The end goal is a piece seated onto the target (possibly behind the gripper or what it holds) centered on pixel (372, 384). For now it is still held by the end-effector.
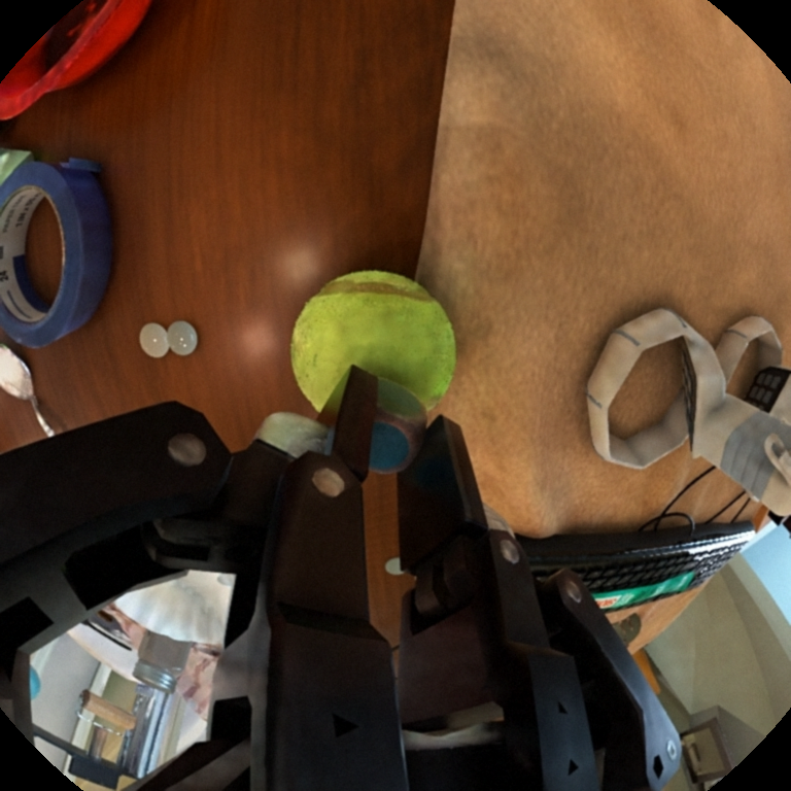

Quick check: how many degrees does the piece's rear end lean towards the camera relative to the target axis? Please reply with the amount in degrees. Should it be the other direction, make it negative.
0
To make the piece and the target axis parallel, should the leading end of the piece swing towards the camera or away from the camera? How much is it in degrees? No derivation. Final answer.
0°
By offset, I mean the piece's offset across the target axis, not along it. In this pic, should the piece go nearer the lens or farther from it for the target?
Nearer
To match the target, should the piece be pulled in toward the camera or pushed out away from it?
Pulled in
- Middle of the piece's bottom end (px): (383, 406)
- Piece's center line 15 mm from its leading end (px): (384, 433)
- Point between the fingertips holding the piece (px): (386, 422)
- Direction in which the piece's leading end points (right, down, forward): [-0.04, -0.45, 0.89]
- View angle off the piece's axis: 28°
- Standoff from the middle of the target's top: 5.2 mm
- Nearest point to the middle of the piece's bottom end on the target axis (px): (371, 391)
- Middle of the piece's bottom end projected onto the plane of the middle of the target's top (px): (383, 398)
